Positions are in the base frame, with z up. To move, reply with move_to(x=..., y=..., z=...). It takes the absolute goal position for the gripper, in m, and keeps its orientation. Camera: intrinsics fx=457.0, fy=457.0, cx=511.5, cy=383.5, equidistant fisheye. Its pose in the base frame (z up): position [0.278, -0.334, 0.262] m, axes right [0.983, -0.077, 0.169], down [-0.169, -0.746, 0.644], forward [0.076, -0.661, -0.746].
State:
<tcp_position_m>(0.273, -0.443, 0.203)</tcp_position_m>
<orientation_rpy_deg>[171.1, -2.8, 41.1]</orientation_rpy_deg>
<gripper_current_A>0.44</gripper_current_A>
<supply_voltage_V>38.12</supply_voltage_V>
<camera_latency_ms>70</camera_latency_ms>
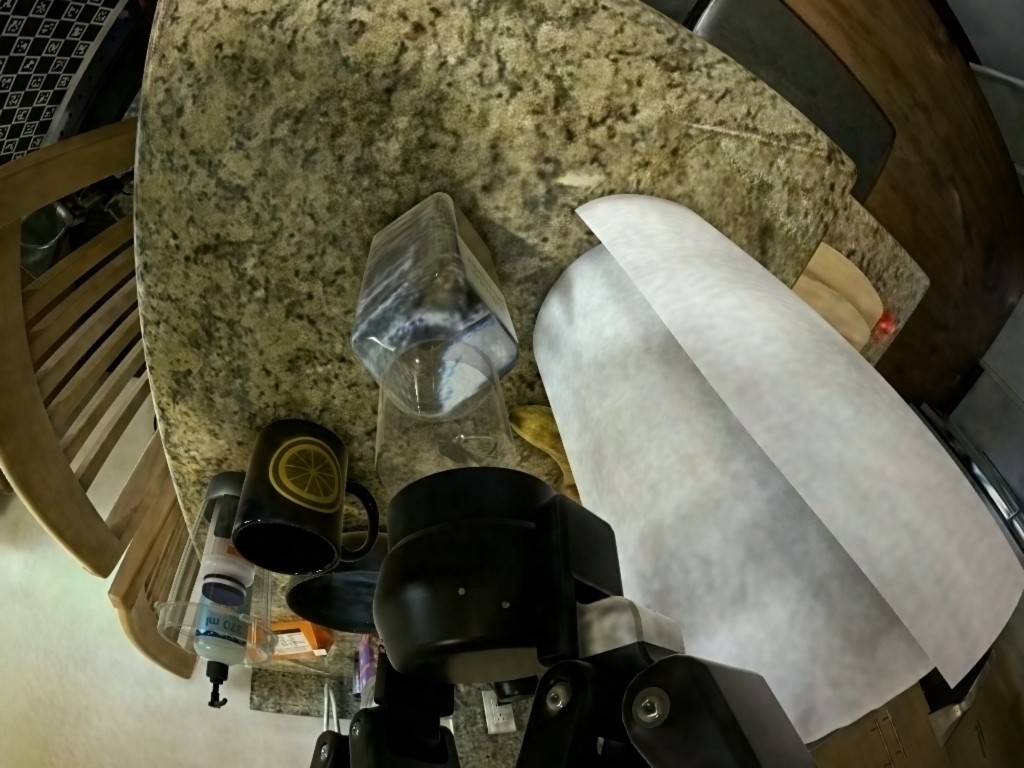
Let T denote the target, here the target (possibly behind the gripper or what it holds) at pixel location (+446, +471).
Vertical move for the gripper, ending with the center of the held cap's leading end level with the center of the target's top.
move_to(x=0.273, y=-0.443, z=0.183)
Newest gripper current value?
0.44 A
